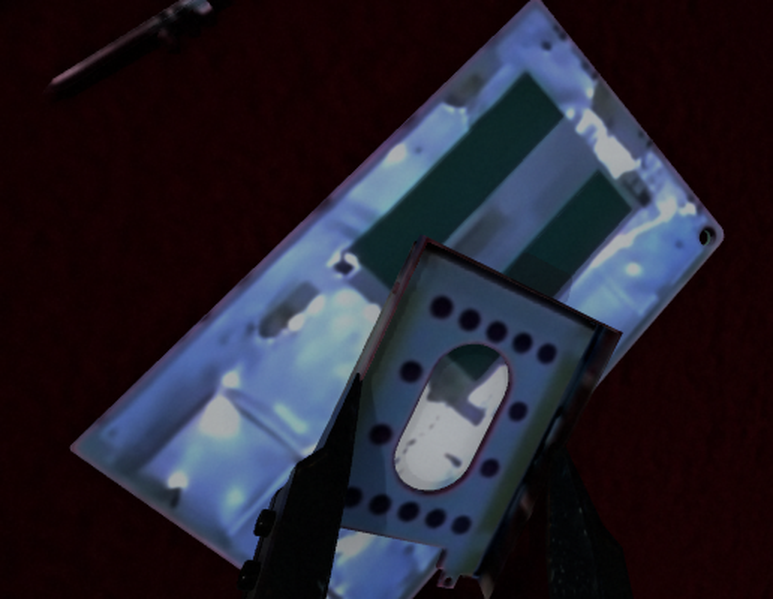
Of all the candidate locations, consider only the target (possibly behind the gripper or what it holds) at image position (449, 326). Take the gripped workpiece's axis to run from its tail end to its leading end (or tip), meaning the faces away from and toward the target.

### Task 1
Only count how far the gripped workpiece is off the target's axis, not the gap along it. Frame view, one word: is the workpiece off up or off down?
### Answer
down

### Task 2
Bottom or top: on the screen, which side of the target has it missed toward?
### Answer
bottom

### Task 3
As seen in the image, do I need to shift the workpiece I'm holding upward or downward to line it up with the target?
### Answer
upward

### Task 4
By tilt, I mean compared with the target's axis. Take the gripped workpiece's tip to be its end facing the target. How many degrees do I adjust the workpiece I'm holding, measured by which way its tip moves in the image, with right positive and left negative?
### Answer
4°

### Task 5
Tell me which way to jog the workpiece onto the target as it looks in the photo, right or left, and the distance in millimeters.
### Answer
Right, 5.1 millimeters

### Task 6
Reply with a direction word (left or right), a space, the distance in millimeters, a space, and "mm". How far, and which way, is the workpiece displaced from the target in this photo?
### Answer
left 5.1 mm

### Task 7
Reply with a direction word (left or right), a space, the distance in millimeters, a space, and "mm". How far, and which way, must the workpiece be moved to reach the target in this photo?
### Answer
right 5.1 mm

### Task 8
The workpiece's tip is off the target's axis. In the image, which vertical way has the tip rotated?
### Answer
Up

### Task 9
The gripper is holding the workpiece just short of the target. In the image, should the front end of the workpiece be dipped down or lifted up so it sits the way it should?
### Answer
down

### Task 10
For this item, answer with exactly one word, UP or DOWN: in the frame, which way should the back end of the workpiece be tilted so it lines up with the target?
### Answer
UP

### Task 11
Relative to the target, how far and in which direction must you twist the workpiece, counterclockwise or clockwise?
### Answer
Twist it 20° clockwise.
